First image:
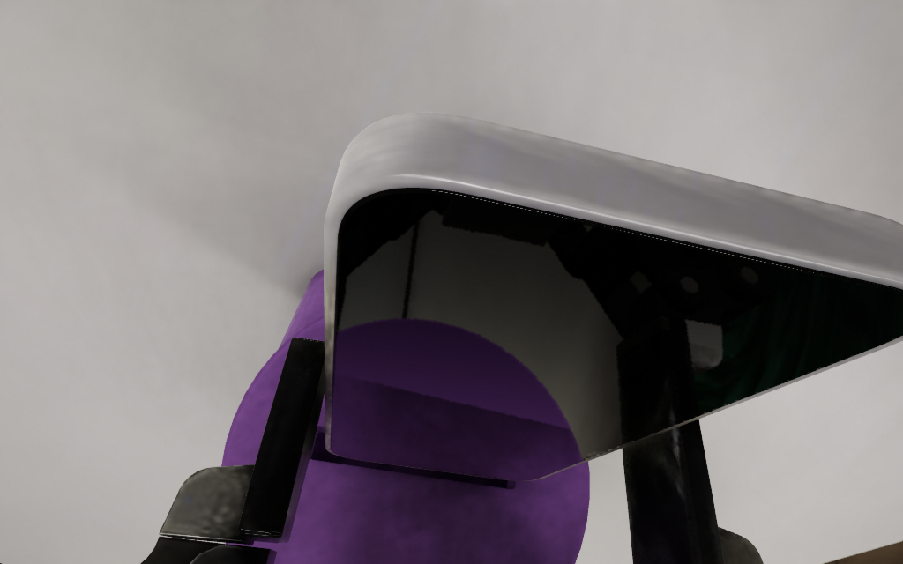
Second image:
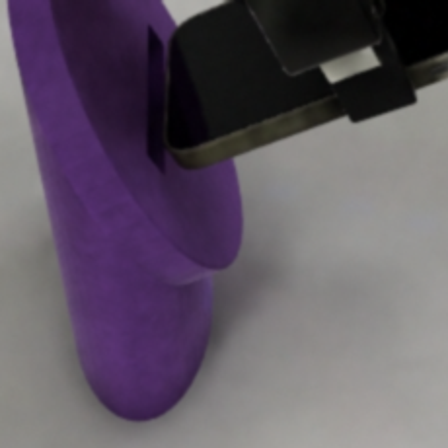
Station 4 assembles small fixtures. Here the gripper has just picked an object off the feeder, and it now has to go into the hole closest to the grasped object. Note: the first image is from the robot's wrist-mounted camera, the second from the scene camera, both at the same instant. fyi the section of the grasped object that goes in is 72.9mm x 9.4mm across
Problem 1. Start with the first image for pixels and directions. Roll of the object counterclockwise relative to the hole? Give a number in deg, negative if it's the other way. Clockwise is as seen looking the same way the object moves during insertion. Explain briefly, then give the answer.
Across its leading end, its midline runs from (346, 444) to (513, 468)
Matched to the hole, that would run from (346, 442) to (513, 470)
So it's rolled about 1° counterclockwise
Final answer: +1
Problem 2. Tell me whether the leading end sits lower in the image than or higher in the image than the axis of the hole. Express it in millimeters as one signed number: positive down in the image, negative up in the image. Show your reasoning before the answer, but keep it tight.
Leading end at (431, 456), hole at (415, 457)
Gap along the axis ≈ 5.6 mm
Pushed straight in, it lands at (430, 458)
Its miss has a component of 0.9 px down in the image
Scale that way ≈ 2.9 px/mm
Offset = 0.9 / 2.9 = 0.3 mm
Final answer: +0.3
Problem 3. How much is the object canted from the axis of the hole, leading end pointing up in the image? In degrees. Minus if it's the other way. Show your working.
Leading end at (431, 456)
50 mm back along its center line: (465, 423)
If it were straight, that would be at (455, 429)
The difference has a component of 6.4 px up in the image
At about 3.83 px/mm, that's 6.4 / 3.83 = 1.7 mm
Its rear end leans asin(1.7 / 50) = 2° that way, so its leading end points down in the image
Final answer: -2
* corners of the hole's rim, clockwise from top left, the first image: (315, 425), (517, 456), (515, 490), (306, 458)
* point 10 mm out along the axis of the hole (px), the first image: (418, 453)
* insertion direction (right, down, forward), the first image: [-0.16, 0.45, 0.88]
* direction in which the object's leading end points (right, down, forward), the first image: [-0.21, 0.48, 0.85]
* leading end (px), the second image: (170, 99)
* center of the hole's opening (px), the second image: (156, 95)
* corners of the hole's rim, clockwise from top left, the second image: (148, 22), (164, 44), (164, 177), (146, 154)
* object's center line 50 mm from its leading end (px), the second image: (300, 47)
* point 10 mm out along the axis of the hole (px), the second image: (180, 84)
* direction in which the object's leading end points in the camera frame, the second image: [-0.89, 0.29, 0.35]
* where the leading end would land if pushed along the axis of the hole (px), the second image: (156, 105)
